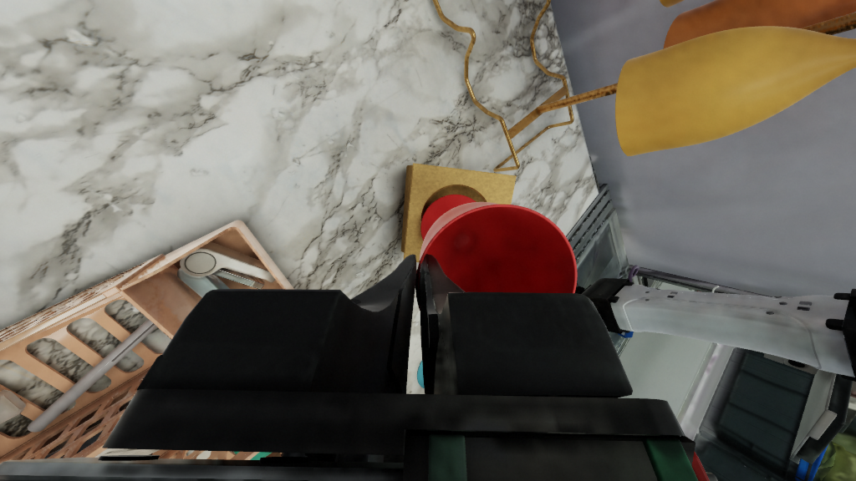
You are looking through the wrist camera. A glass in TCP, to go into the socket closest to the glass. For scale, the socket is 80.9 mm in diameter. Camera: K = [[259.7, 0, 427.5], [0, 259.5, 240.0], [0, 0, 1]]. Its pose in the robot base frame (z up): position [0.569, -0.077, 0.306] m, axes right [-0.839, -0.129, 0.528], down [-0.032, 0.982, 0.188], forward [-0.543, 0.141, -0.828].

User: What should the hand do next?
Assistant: Move the glass 0.25 cm right and 0.83 cm toward the top of the picture. Then push it straight in.
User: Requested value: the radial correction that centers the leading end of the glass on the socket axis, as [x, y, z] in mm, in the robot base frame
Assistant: [-0.9, -8.6, 1.3]
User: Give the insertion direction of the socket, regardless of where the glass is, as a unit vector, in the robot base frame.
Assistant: [-0.49, -0.08, -0.87]
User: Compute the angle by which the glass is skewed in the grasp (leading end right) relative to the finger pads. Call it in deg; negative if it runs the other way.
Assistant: -3
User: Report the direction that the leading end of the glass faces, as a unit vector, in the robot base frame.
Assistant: [-0.49, -0.08, -0.87]
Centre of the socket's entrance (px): [456, 220]
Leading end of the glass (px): [454, 228]
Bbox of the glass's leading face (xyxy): [420, 194, 487, 260]
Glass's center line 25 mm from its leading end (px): [457, 232]
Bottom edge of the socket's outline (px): [455, 254]
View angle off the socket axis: 12°
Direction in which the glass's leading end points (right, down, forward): [-0.04, -0.23, 0.97]
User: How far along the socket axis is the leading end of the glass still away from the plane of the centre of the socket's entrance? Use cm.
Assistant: Can't tell exactly from nearly end-on: probably 0.00 to 3.00 cm. A look from the side would help.
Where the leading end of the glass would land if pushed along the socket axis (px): [453, 227]
